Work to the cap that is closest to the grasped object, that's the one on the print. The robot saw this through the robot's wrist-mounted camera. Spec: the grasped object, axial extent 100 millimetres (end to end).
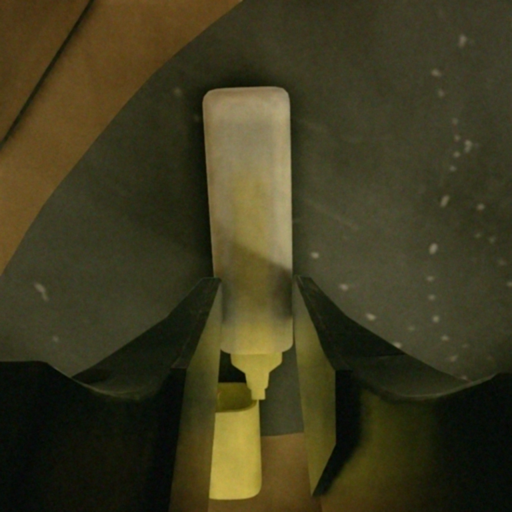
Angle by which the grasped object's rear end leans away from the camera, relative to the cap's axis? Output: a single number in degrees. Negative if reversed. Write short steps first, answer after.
If it were straight, the grasped object would be seen about 50° from end-on
It's seen about 51° from end-on
Its rear end leans 51 - 50 = 1° away from the camera, so its leading end points towards the camera
Answer: 1

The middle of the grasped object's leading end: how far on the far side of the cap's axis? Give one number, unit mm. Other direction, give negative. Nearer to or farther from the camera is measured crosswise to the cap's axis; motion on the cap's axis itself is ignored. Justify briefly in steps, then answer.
Leading end at (258, 398), cap at (224, 396)
Gap along the axis ≈ 1.3 mm
Pushed straight in, it lands at (258, 401)
Its miss has a component of 7.3 px towards the camera
Scale that way ≈ 1.94 px/mm
Offset = 7.3 / 1.94 = 3.8 mm
Answer: -3.8

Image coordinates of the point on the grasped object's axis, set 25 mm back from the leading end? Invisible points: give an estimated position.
(255, 335)

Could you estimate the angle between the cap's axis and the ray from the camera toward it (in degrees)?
51

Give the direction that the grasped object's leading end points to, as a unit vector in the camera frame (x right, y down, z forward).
[0.03, 0.92, 0.39]

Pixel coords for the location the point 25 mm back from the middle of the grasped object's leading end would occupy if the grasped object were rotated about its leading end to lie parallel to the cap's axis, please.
(255, 335)
